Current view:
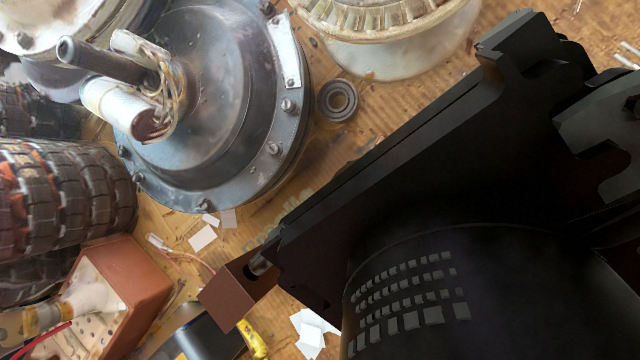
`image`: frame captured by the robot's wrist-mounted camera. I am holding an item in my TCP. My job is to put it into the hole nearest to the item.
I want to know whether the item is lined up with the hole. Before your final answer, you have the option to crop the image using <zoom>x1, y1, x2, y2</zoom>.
<zoom>200, 220, 300, 320</zoom>
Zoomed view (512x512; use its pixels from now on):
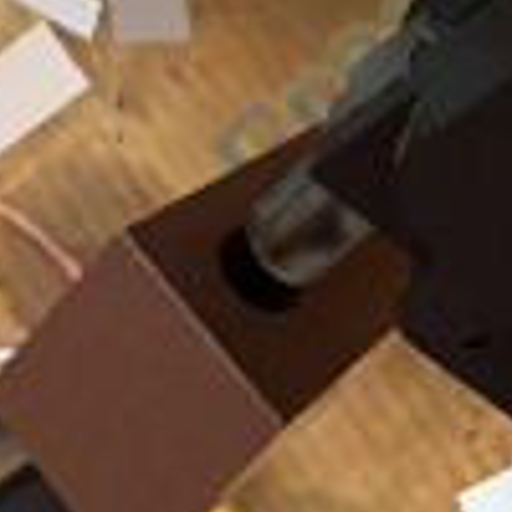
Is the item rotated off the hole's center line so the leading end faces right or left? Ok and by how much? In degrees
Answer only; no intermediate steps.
left, 3.8°
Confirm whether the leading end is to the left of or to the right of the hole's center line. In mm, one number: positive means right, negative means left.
0.0
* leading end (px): x=278, y=251
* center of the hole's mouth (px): x=262, y=268
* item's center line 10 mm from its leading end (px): x=321, y=210
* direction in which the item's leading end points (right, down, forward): [-0.69, 0.67, 0.26]
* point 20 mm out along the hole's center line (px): x=342, y=181
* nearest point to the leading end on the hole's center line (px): x=276, y=252
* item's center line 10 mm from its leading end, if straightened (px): x=317, y=207
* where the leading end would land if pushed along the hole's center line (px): x=263, y=266
